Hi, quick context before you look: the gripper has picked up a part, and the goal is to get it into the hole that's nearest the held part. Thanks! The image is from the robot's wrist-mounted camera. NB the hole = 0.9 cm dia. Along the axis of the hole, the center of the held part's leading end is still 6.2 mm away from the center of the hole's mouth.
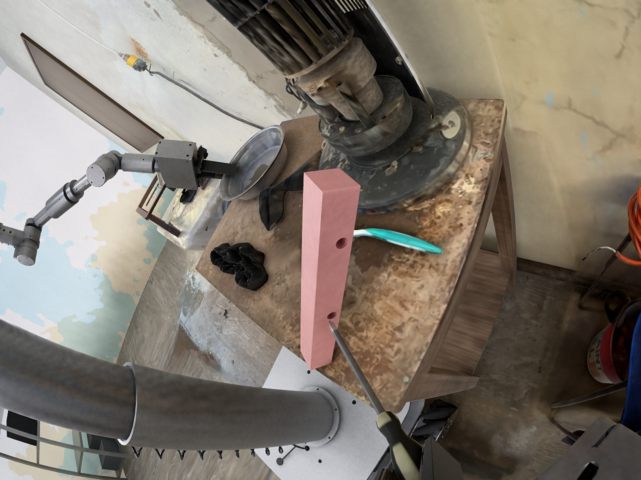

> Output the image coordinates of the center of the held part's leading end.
(329, 320)
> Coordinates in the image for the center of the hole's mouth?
(332, 315)
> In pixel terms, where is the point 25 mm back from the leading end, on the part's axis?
(341, 342)
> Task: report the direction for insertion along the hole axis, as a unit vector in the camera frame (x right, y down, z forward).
[-0.41, -0.57, 0.71]
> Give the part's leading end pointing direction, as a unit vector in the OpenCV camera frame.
[-0.32, -0.42, 0.85]
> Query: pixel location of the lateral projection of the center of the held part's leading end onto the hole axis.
(335, 321)
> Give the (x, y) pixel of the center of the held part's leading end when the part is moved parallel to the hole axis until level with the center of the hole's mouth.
(325, 315)
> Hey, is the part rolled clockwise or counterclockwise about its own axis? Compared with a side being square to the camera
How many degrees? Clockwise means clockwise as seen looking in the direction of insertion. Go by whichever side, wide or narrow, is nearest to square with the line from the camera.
Can't tell exactly from this view: probably between 64° clockwise and 5° counterclockwise. I'd look again from closer, or from another side.
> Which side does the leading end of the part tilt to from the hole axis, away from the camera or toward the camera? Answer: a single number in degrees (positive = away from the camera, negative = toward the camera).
13
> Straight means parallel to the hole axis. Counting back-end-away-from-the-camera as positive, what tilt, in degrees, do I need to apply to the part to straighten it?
13 degrees
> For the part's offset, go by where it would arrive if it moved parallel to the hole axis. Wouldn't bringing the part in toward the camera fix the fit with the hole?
No
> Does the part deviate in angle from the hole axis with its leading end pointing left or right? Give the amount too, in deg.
1° right
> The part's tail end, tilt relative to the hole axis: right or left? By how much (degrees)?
1° left
